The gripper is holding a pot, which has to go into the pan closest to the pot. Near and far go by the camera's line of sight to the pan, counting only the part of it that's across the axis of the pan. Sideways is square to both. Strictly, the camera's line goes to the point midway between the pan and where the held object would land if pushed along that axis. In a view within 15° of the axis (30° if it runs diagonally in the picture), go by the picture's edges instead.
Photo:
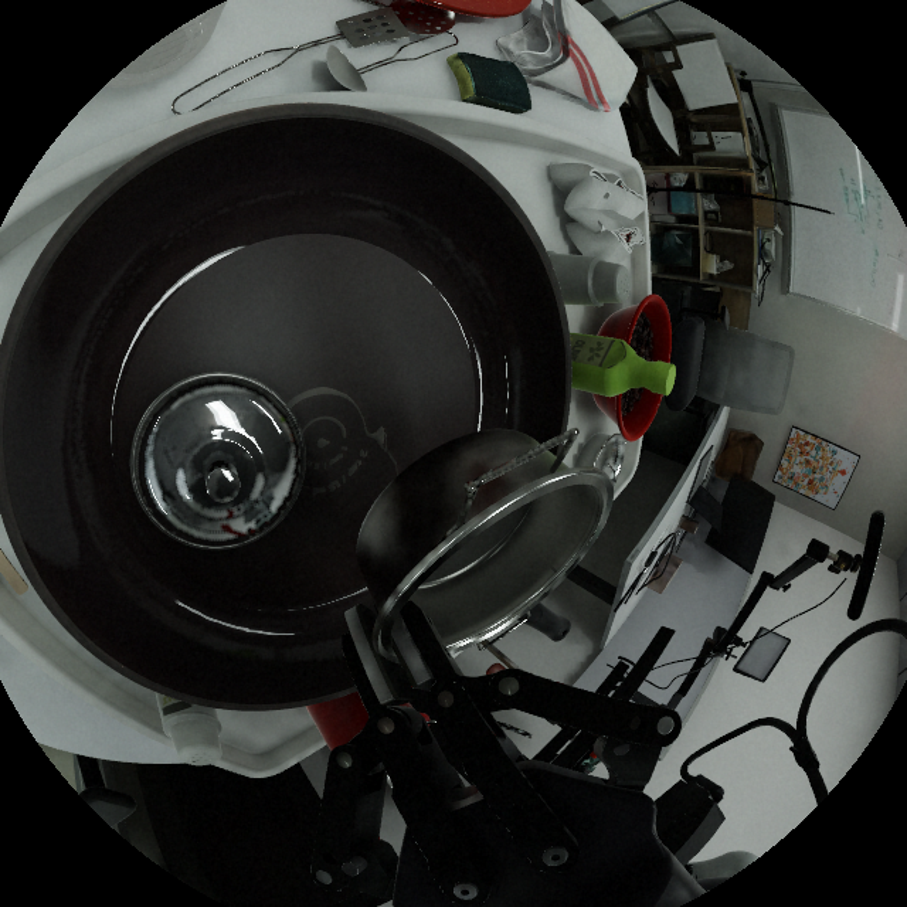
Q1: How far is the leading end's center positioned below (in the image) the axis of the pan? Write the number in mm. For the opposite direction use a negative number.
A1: -12.7
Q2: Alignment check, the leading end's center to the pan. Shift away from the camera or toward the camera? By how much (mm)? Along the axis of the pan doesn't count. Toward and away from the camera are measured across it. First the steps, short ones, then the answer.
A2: Leading end at [457, 517], pan at [367, 486]
Gap along the axis ≈ 34.1 mm
Pushed straight in, it lands at [409, 484]
Its miss has a component of 31.7 px away from the camera
Scale that way ≈ 1.69 px/mm
Offset = 31.7 / 1.69 = 18.8 mm
So: Toward, 18.8 mm
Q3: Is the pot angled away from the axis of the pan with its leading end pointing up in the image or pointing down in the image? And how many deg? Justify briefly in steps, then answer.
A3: Leading end at [457, 517]
30 mm back along its center line: [499, 573]
If it were straight, that would be at [512, 555]
The difference has a component of 21.1 px down in the image
At about 2.8 px/mm, that's 21.1 / 2.8 = 7.5 mm
Its tail end leans asin(7.5 / 30) = 14° that way, so its leading end points up in the image
So: Up, 14°
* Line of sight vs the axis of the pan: 38°
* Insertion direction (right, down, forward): [-0.64, -0.34, 0.69]
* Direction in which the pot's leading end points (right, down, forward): [-0.51, -0.57, 0.65]
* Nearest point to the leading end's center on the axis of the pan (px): [411, 525]
